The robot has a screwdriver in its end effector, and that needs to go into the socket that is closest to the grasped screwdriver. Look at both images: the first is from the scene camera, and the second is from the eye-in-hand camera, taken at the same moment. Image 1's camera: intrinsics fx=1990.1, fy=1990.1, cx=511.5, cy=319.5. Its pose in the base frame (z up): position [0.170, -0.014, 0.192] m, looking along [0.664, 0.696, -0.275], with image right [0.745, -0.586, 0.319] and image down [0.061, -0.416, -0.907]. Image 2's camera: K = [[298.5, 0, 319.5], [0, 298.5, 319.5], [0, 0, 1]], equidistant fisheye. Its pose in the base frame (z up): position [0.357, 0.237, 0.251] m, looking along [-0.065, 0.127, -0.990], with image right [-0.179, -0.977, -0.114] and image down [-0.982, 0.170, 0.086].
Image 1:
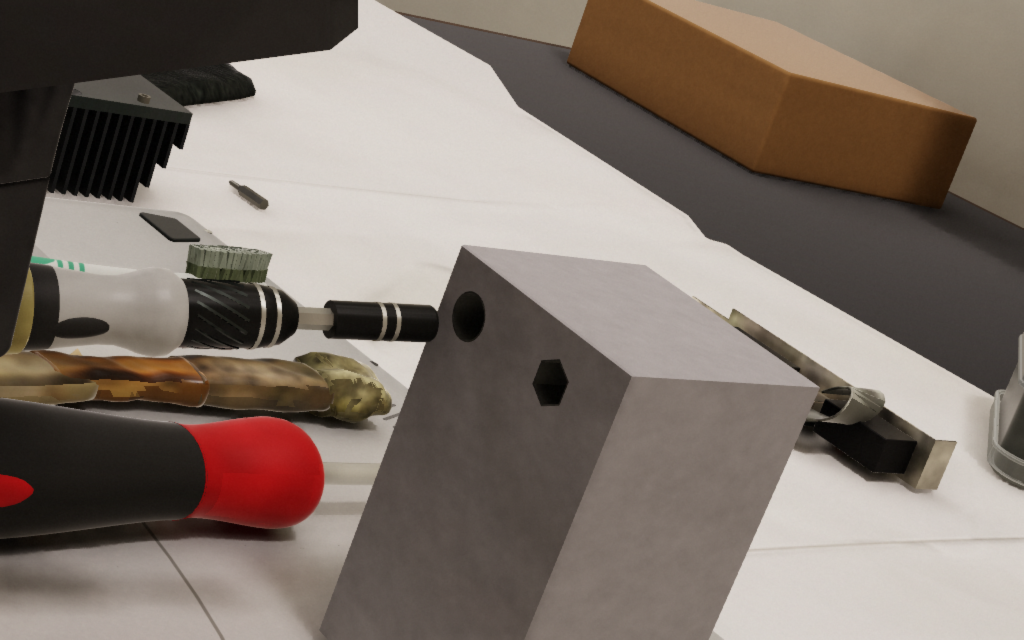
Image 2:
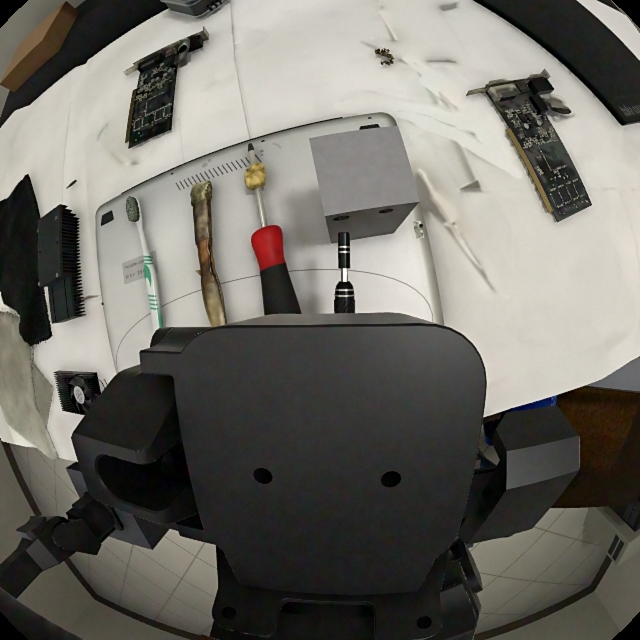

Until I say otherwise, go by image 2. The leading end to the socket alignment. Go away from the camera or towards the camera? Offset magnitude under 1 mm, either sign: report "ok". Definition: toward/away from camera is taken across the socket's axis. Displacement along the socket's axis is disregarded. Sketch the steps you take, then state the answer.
Image 2: leading end at (343, 232), socket at (341, 218)
Image 1: leading end at (430, 323), socket at (468, 316)
Let g be the gap along the axis, d the offset away from image 2's camera, and s the offset to the right in image 2
s ≈ -0.2 mm
In image 2 it looks 8.0 mm out along the axis: 0.97 g + 0.25 d = 8.0
In image 1 it looks 1.8 mm across the axis (down is positive): 0.93 d + 0.36 s = 1.8
Solving: g = 7.7 mm, d = 2.0 mm
Answer: Towards

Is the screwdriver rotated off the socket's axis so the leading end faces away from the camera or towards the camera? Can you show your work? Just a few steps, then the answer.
If it were straight, the screwdriver would be seen about 78° from end-on
It's seen about 84° from end-on
Its rear end leans 84 - 78 = 6° away from the camera, so its leading end points towards the camera
Answer: Towards
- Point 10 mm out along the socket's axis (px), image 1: (424, 313)
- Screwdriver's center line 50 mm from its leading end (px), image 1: (158, 312)
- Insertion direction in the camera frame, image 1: [0.75, 0.06, 0.66]
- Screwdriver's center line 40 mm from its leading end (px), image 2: (344, 305)
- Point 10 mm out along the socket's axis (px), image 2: (344, 235)
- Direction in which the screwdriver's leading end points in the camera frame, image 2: [-0.02, -0.98, -0.19]
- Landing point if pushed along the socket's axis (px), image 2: (341, 219)
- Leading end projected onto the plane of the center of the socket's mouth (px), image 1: (464, 326)

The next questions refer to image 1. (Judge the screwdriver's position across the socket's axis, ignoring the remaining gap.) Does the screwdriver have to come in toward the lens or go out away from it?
in

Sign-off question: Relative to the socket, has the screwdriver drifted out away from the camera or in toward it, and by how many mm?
Out away from the camera, 0.9 mm

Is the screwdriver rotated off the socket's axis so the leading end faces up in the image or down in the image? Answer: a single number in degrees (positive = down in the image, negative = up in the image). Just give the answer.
-2
